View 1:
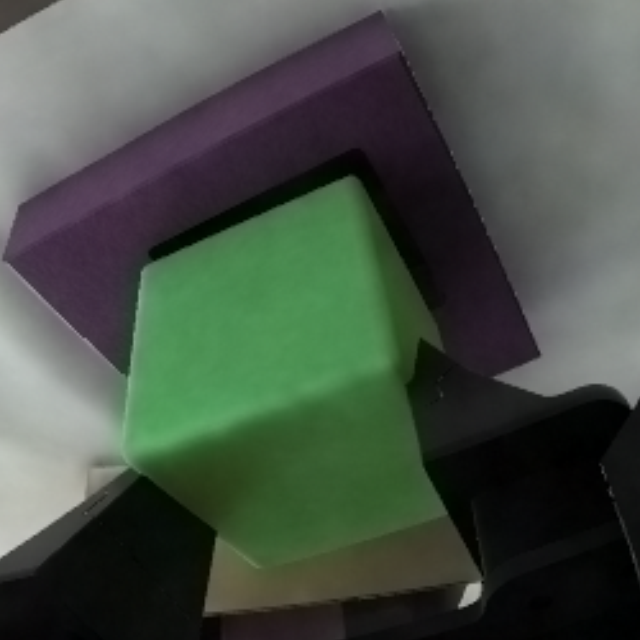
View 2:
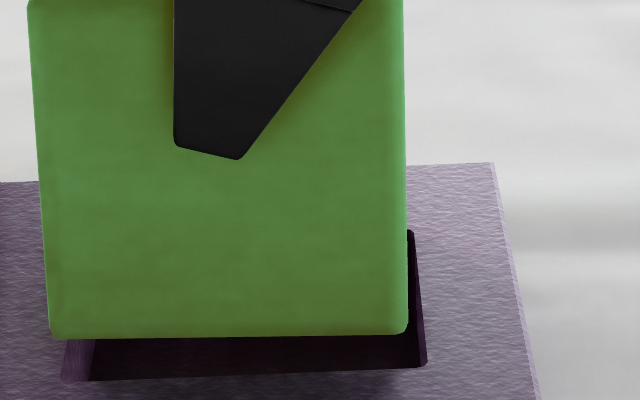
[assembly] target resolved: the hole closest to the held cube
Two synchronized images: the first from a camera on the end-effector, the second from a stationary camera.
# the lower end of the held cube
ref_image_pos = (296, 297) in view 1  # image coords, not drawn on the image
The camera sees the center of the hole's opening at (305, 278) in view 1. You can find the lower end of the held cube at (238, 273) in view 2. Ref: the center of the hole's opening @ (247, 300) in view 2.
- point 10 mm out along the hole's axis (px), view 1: (308, 304)
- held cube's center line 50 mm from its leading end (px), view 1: (312, 451)
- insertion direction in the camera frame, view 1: [-0.10, -0.65, 0.76]
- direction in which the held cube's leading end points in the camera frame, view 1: [-0.08, -0.64, 0.76]
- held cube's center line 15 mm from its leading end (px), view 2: (235, 194)
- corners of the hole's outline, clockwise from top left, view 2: (88, 241), (413, 228), (428, 367), (58, 382)
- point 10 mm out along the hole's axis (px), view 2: (244, 248)
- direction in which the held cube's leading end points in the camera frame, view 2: [0.03, 0.94, 0.35]
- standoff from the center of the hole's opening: 3.7 mm
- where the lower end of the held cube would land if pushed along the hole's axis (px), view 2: (239, 292)
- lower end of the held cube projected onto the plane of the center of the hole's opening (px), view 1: (295, 287)
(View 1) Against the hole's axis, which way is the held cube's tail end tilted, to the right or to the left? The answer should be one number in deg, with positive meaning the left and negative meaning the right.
1
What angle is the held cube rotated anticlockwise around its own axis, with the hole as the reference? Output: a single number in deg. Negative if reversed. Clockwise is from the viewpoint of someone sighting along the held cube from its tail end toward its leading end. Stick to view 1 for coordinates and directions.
-2
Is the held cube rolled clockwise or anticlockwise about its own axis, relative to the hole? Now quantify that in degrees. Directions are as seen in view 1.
clockwise, 2°
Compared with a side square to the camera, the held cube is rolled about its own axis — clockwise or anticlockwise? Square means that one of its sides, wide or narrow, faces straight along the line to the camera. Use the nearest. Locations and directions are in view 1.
anticlockwise
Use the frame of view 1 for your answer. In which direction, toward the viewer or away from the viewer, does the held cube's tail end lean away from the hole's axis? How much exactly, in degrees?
toward, 1°
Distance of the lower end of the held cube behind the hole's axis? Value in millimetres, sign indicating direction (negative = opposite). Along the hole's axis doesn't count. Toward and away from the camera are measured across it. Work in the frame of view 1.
2.7
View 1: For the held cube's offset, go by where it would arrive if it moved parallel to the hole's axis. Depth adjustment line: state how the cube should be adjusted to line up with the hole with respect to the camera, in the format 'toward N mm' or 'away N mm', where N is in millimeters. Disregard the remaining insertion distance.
toward 2.7 mm
